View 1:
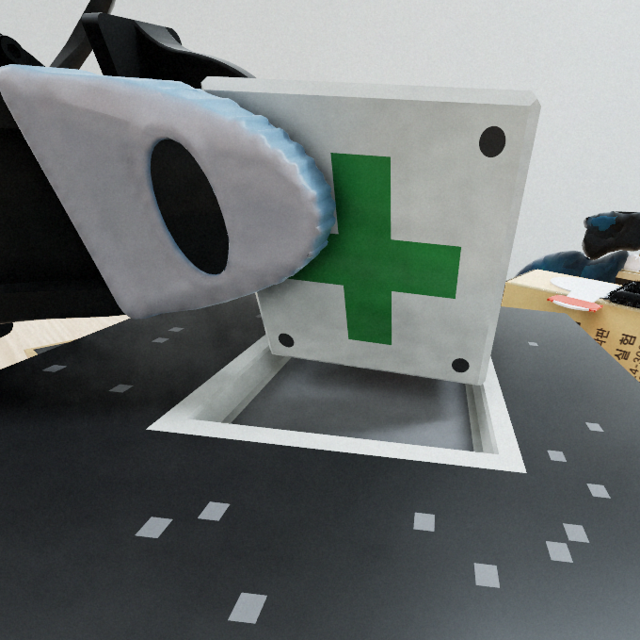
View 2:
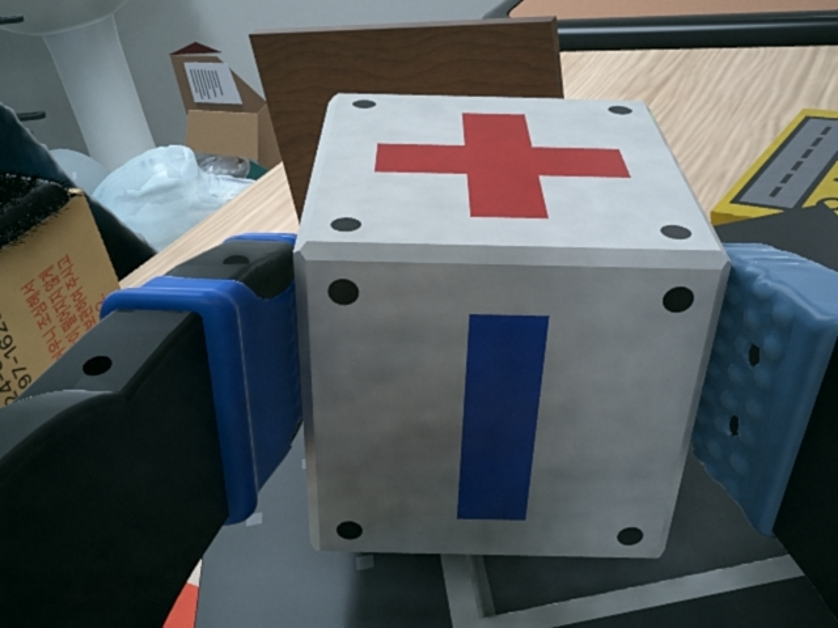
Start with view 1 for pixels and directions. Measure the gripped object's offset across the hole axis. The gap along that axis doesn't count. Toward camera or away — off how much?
19.3 mm away from the camera.

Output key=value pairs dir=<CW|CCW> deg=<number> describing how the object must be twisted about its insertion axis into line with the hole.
dir=CCW deg=7

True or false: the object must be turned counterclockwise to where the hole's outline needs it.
True

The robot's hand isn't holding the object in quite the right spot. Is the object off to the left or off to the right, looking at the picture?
It's off to the right.

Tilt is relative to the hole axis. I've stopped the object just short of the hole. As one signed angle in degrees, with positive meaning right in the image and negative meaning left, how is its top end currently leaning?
-4°

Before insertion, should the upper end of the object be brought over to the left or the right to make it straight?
right

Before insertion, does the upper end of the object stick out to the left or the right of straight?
left

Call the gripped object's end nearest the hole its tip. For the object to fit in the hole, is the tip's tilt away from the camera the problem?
Yes
